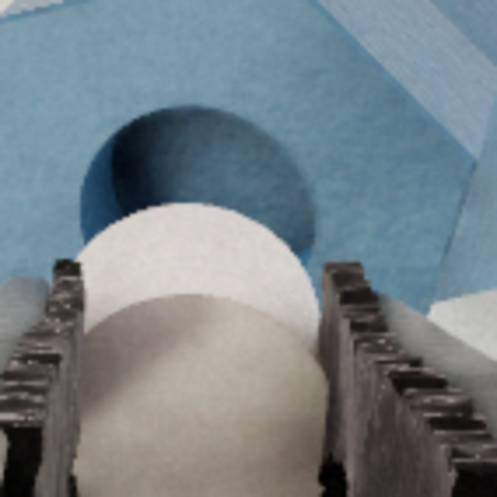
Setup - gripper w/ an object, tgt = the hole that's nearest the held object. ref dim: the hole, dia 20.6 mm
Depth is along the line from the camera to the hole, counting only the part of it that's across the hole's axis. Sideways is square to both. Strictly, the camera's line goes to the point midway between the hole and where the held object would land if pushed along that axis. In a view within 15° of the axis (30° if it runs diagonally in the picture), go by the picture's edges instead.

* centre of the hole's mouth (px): [195, 220]
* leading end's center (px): [186, 330]
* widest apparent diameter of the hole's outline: 240 px
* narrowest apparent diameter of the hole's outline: 219 px
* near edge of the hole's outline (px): [248, 120]
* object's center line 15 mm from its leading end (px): [188, 403]
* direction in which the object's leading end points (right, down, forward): [0.09, -0.30, 0.95]
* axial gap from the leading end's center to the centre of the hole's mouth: 28.3 mm
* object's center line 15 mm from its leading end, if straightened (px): [143, 414]
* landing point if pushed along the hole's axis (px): [250, 203]

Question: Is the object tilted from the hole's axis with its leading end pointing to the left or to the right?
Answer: left

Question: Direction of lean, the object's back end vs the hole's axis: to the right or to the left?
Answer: right

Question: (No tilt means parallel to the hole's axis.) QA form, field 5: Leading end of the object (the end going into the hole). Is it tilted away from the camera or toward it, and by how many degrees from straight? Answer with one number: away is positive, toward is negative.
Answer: 8.3°

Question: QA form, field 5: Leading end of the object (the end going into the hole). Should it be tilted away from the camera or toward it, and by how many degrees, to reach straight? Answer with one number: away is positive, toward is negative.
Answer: -8.3°

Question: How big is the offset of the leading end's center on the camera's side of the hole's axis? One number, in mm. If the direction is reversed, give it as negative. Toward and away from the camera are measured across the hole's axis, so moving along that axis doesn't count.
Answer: +3.8

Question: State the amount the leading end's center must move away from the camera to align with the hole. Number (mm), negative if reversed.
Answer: +3.8

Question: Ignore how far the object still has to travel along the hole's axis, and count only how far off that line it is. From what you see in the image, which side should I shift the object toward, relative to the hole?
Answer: The left

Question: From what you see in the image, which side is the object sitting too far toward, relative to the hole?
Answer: The right
